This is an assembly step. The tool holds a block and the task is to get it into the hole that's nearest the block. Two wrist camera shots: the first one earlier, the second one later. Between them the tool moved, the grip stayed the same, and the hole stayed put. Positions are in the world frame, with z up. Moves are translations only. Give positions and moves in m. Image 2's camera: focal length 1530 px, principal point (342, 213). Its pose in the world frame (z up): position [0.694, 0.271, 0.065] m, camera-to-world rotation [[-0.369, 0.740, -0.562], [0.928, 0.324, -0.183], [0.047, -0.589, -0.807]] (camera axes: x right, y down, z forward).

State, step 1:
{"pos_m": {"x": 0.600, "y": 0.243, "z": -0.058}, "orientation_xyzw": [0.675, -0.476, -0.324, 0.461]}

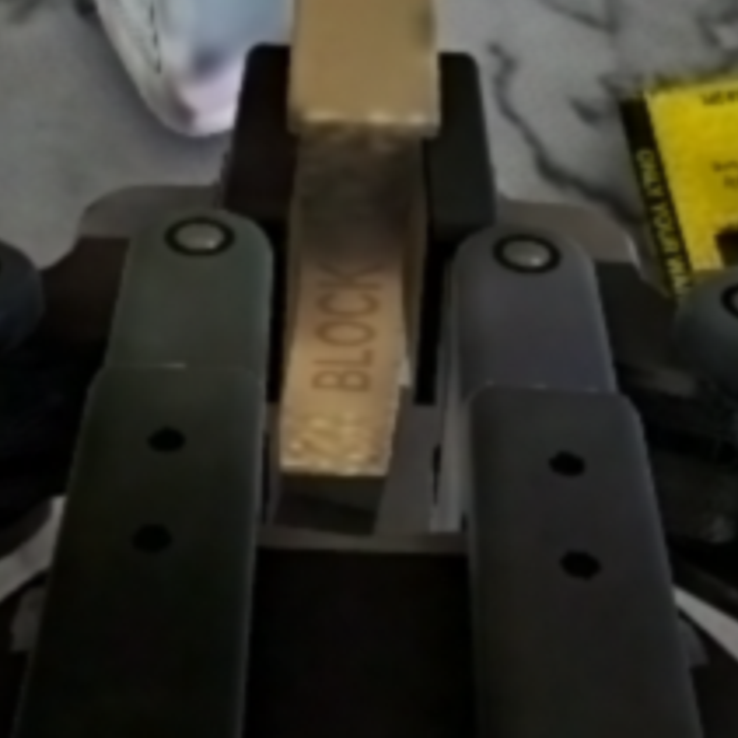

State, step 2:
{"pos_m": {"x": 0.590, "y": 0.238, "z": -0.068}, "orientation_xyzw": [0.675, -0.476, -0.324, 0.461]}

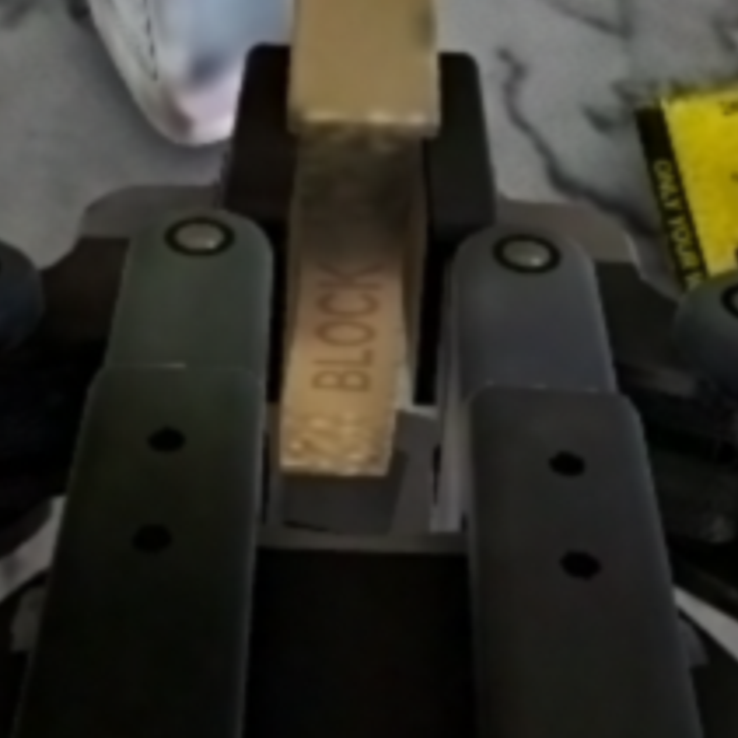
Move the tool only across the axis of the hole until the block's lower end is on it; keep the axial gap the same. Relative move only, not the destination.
{"x": 0.003, "y": 0.001, "z": 0.000}

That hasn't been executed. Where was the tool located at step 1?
{"x": 0.600, "y": 0.243, "z": -0.058}

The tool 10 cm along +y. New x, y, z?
{"x": 0.590, "y": 0.338, "z": -0.068}
